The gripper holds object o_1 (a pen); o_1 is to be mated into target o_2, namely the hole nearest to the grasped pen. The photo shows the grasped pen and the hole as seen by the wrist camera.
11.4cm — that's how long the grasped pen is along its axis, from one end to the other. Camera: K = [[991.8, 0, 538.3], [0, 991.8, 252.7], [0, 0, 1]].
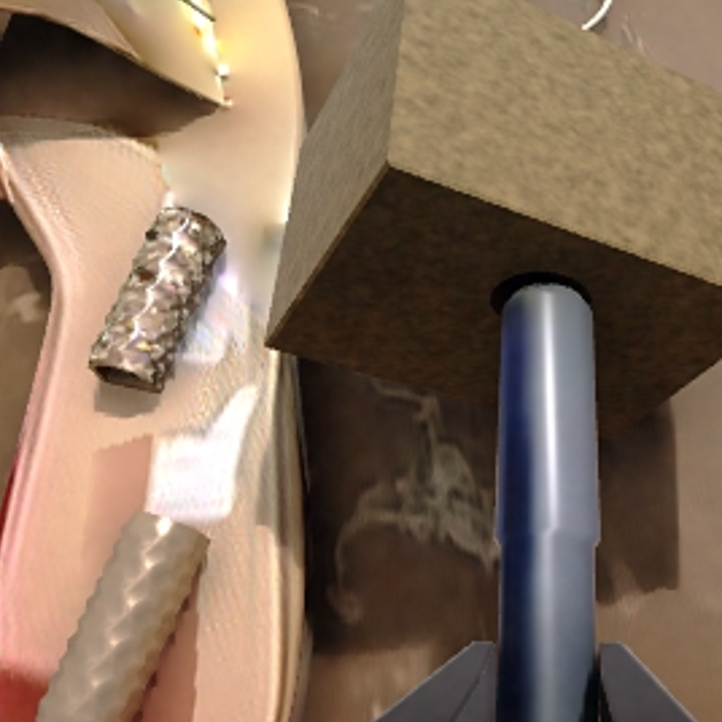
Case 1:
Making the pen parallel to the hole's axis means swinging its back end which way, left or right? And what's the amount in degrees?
Right, 1 deg
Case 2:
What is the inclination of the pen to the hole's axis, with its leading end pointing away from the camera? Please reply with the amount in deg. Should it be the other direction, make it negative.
-6
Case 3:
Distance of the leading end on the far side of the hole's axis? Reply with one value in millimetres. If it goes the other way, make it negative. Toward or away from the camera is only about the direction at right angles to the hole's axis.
-3
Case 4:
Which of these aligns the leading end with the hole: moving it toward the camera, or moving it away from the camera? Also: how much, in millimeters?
Away, 3 mm
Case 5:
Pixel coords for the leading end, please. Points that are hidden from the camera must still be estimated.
(547, 299)
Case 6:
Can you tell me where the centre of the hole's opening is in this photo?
(540, 301)
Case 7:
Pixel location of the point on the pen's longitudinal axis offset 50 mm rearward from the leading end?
(547, 673)
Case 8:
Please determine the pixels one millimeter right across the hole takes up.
6.8
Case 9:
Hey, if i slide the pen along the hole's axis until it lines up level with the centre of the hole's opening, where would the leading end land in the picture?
(547, 289)
